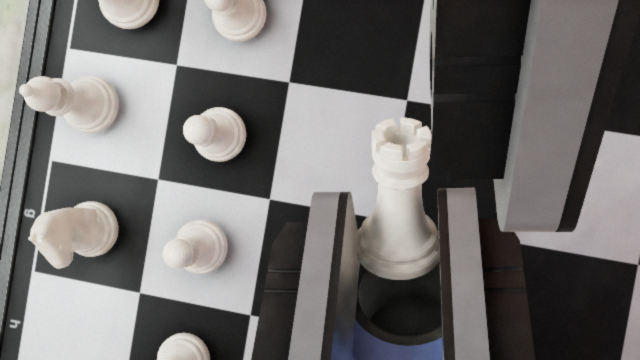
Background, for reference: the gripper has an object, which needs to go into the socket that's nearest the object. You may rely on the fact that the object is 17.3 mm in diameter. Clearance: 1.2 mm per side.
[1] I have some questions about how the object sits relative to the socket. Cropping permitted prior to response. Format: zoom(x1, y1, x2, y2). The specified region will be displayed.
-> zoom(210, 30, 540, 360)
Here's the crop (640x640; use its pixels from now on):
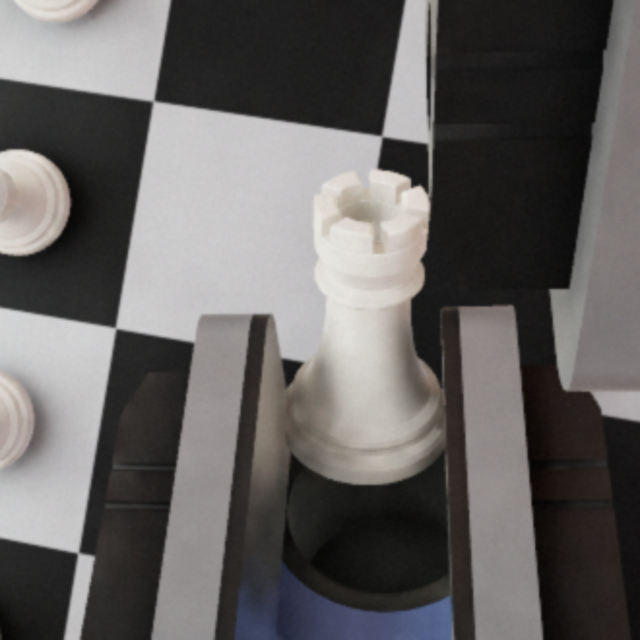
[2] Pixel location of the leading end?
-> x=364, y=428
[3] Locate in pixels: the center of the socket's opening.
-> x=383, y=508
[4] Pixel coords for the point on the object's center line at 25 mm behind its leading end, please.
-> x=370, y=234
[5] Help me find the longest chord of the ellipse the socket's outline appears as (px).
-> 194 px
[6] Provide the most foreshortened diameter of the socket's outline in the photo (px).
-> 162 px
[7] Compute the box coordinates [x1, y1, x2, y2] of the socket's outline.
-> [287, 431, 480, 593]
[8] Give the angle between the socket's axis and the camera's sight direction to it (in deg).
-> 33.3 deg
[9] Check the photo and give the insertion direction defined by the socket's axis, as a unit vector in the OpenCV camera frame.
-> [0.12, 0.67, 0.73]
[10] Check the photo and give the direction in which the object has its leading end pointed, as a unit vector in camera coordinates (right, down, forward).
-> [0.05, 0.78, 0.63]
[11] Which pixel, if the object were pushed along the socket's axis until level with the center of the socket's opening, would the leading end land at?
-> x=366, y=452
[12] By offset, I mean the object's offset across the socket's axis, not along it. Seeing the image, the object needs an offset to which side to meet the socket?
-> The right
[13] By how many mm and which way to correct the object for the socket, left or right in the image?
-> 1.4 mm right
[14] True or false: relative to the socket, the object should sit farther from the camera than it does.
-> False
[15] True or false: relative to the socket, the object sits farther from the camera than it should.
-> True
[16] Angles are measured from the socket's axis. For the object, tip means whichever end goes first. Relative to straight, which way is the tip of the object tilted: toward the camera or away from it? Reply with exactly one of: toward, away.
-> toward
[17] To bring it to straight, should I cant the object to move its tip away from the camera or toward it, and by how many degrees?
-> Tip away from the camera, 8.7°
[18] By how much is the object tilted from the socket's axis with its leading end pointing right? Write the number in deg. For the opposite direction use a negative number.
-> -4.1
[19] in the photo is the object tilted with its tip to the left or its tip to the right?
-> left
